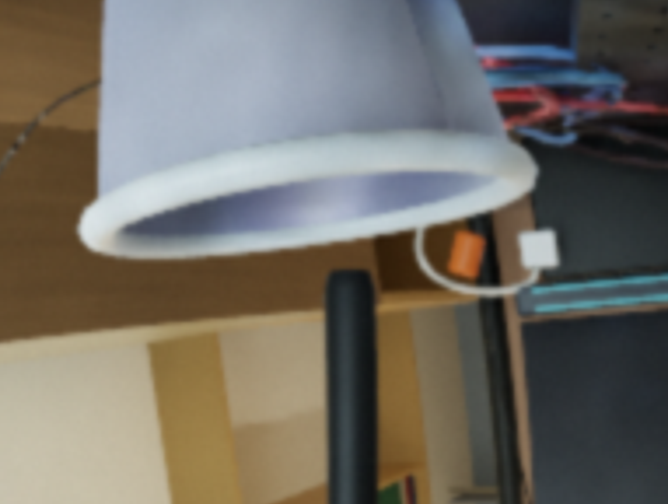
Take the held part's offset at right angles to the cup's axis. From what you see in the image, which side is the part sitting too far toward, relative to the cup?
The right
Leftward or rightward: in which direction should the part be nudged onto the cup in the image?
Leftward
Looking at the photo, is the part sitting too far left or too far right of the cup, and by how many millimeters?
Too far right, 5.9 mm
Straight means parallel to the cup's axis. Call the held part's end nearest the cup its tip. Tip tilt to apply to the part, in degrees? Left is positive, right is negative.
+6.2°
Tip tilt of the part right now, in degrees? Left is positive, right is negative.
-6.2°
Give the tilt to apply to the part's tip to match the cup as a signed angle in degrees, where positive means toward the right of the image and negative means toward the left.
-6.2°
